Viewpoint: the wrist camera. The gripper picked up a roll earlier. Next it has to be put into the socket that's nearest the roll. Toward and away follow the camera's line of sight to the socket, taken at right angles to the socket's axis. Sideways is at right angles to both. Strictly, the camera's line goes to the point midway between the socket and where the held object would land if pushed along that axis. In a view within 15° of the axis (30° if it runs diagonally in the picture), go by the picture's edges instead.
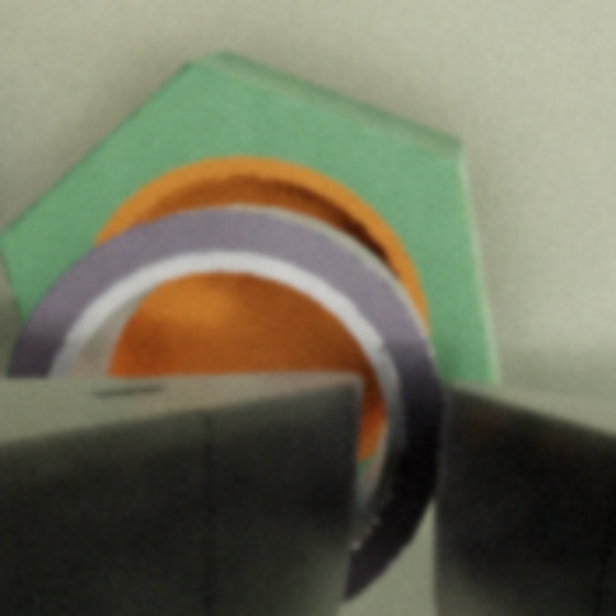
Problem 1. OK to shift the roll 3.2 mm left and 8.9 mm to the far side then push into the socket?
Not yet. Swing the roll's back end 11° to the far side, pivoting on its leading end. Then make that move, and slide it straight in.
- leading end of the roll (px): (248, 395)
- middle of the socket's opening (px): (253, 332)
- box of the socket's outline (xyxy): [97, 175, 410, 474]
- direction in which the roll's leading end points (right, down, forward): [-0.07, -0.17, 0.98]
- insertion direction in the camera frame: [0.02, -0.34, 0.94]
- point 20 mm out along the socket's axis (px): (218, 386)
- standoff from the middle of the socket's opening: 37.5 mm
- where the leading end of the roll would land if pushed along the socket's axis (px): (308, 289)
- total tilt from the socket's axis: 11°
